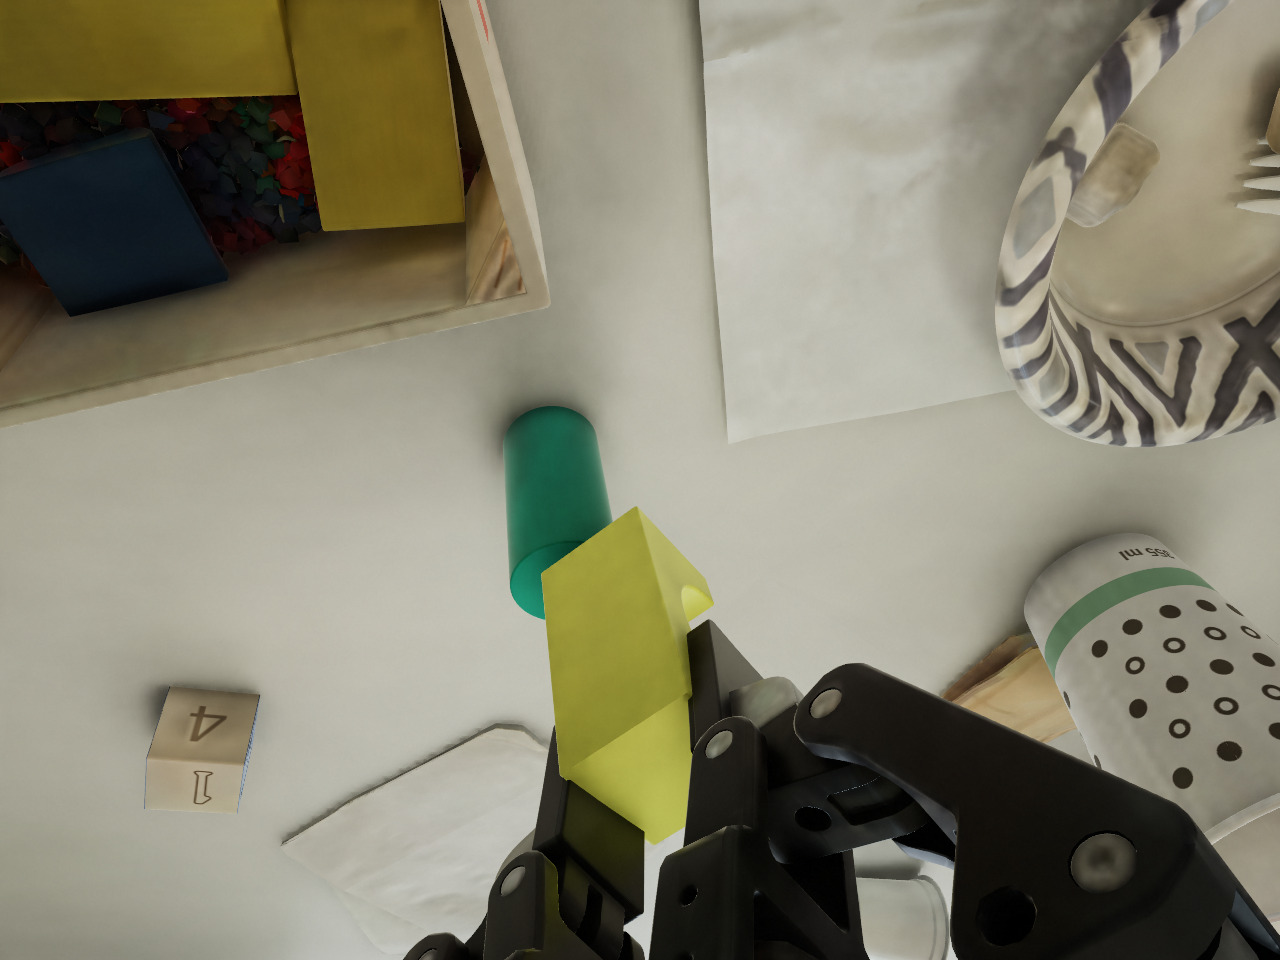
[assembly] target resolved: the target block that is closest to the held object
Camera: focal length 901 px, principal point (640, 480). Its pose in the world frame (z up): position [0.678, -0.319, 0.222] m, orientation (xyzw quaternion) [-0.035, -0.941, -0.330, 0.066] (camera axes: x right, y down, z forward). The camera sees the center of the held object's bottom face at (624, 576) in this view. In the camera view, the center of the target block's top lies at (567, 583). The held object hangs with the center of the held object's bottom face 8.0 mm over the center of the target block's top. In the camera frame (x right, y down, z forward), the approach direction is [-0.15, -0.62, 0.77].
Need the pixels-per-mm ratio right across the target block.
4.0

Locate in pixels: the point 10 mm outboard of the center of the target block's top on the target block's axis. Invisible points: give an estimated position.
(570, 612)

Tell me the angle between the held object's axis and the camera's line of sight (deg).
38 deg

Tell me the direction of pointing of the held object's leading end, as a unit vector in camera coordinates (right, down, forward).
[-0.15, -0.51, 0.85]

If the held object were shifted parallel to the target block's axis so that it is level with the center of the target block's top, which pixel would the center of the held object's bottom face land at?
(620, 553)

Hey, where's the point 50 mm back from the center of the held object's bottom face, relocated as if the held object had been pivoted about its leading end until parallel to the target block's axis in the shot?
(658, 753)

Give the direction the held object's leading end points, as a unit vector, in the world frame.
[0.01, 0.13, -0.99]

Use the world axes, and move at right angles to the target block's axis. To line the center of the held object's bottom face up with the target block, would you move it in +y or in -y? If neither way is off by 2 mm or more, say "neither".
+y

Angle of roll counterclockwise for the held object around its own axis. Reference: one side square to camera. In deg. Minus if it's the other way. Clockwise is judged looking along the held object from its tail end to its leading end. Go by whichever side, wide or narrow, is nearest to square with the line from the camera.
27

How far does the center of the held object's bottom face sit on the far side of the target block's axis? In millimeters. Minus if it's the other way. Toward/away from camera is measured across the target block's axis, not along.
-7.4

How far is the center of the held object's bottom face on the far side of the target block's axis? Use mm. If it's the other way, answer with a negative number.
-7.4

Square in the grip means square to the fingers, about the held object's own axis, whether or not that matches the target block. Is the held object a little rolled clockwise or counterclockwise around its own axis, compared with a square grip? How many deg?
Clockwise, 2 deg

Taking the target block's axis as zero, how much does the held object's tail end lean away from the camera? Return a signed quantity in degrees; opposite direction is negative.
-7

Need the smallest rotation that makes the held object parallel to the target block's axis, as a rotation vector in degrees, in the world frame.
[-7, 0, 0]

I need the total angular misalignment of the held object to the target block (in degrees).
7 deg
